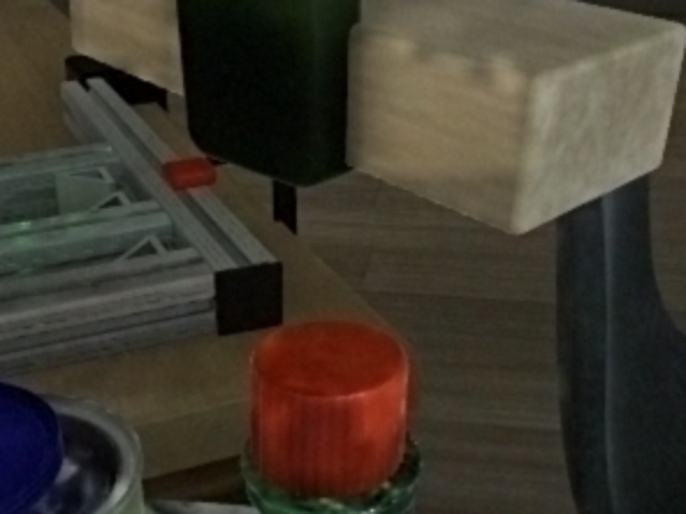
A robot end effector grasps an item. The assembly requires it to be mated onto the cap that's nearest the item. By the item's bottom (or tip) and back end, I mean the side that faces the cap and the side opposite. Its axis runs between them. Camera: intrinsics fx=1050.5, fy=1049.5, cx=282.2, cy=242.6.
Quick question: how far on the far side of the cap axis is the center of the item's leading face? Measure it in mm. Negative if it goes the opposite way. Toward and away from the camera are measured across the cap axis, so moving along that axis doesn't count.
-8.5

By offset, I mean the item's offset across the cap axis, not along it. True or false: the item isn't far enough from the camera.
True

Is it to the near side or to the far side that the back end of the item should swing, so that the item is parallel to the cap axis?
far side

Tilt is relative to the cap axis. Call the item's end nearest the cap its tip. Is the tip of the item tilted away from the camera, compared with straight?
Yes

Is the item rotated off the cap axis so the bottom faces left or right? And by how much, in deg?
1° left

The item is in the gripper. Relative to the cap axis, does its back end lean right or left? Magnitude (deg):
1° right

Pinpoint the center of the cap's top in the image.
x=329, y=354

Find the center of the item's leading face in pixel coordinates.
x=329, y=109

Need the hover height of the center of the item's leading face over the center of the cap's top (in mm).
39.6

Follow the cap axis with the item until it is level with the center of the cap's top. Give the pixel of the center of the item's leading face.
x=331, y=386
